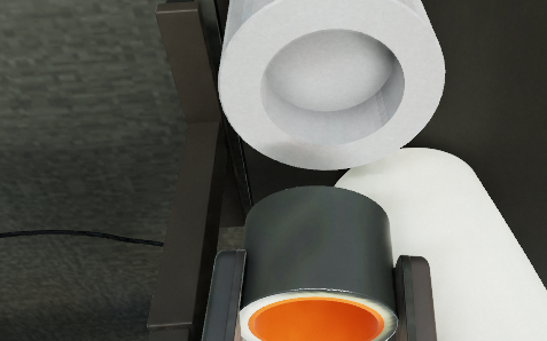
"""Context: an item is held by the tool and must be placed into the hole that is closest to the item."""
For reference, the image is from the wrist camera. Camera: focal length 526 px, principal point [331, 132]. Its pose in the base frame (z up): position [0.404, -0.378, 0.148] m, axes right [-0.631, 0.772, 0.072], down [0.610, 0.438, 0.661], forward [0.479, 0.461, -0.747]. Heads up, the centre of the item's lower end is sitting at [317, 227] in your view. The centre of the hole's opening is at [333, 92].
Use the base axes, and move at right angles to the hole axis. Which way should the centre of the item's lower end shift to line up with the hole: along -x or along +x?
-x
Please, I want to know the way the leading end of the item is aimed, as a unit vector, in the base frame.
[-0.12, -0.02, -0.99]
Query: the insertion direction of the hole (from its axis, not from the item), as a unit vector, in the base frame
[0.00, 0.00, -1.00]
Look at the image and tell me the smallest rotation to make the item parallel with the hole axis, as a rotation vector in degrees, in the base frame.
[1, -7, 0]
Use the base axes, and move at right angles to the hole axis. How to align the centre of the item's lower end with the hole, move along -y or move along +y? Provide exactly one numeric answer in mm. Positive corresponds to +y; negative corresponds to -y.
-10.4
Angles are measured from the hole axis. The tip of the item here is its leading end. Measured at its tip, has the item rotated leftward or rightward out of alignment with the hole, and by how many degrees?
Rightward, 4°
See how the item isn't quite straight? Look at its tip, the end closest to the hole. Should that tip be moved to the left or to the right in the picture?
Left
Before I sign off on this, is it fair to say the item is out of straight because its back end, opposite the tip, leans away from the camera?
Yes
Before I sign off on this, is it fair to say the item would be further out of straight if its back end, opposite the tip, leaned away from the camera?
Yes
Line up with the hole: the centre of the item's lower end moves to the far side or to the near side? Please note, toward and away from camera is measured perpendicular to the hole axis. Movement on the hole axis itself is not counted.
Near side
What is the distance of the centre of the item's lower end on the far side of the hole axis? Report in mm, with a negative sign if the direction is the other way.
23.0
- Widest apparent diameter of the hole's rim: 145 px
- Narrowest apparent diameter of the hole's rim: 115 px
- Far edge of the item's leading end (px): [322, 263]
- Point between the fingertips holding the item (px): [317, 266]
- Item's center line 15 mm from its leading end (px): [316, 283]
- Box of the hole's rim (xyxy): [260, 28, 404, 145]
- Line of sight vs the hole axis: 37°
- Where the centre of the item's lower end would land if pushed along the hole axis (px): [313, 158]
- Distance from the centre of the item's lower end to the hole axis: 24.0 mm
